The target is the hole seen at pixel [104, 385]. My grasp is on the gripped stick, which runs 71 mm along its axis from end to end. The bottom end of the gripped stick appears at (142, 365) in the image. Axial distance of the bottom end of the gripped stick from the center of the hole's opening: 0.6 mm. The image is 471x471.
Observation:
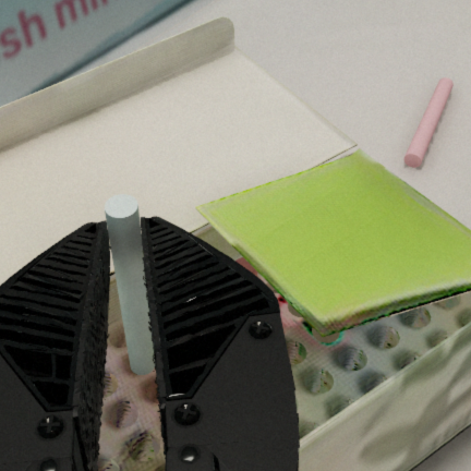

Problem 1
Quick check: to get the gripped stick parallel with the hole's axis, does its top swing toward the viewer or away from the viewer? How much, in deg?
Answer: away, 1°

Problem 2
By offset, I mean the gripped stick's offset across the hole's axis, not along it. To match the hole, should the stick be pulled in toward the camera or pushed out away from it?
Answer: Pulled in

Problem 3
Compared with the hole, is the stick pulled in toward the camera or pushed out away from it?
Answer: Pushed out

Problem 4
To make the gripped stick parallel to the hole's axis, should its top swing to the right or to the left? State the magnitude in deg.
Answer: left, 2°

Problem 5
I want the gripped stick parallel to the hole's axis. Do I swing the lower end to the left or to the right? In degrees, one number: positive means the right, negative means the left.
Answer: 2
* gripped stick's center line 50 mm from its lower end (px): (128, 259)
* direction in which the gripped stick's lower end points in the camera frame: [0.05, 0.75, 0.66]
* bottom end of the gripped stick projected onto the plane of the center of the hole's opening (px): (143, 366)
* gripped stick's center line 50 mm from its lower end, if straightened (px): (123, 259)
